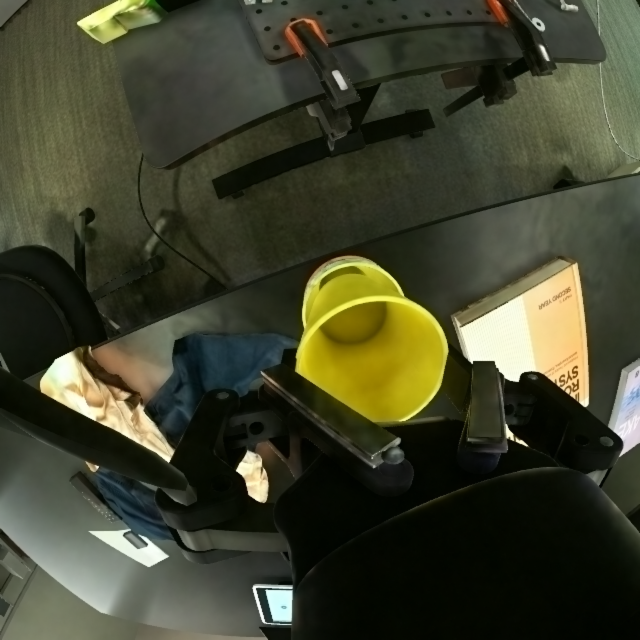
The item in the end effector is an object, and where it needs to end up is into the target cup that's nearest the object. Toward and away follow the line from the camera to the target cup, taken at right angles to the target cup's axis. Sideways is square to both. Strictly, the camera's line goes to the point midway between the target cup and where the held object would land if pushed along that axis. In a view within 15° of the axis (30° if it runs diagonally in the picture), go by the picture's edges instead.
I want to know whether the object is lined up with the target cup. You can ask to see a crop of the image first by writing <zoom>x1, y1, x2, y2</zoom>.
<zoom>200, 210, 390, 400</zoom>
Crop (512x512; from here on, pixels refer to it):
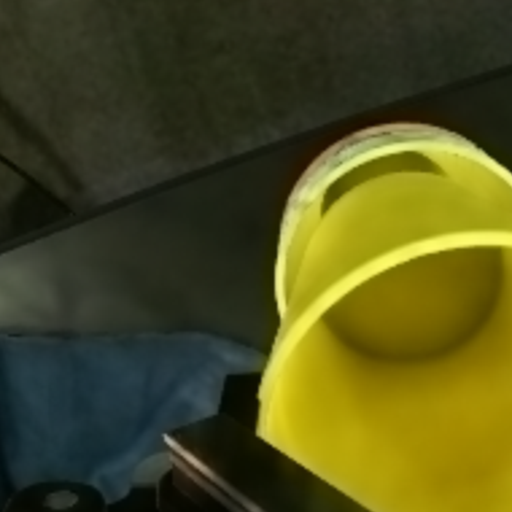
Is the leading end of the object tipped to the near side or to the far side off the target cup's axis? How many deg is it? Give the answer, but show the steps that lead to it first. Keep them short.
If it were straight, the object would be seen about 18° from end-on
It's seen about 23° from end-on
Its rear end leans 23 - 18 = 5° to the far side, so its leading end points to the near side
Answer: near side, 5 degrees
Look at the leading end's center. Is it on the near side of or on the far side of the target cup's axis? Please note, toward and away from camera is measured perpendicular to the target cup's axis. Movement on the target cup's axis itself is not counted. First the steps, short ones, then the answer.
Leading end at (406, 270), target cup at (418, 283)
Gap along the axis ≈ 3.0 mm
Pushed straight in, it lands at (405, 267)
Its miss has a component of 20.3 px to the near side
Scale that way ≈ 3.47 px/mm
Offset = 20.3 / 3.47 = 5.9 mm
Answer: near side
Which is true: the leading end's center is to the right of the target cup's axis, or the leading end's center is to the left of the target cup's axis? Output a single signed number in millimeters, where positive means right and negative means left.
-1.8
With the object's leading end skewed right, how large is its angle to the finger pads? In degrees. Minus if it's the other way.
0
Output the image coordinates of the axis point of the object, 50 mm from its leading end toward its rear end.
(438, 354)
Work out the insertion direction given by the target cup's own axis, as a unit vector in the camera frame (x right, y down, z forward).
[-0.02, -0.32, 0.95]
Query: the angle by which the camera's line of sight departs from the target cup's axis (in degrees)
19 degrees
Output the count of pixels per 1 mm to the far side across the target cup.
3.4
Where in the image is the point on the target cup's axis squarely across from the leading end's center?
(420, 287)
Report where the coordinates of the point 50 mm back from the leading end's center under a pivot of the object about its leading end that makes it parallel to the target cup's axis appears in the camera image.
(432, 338)
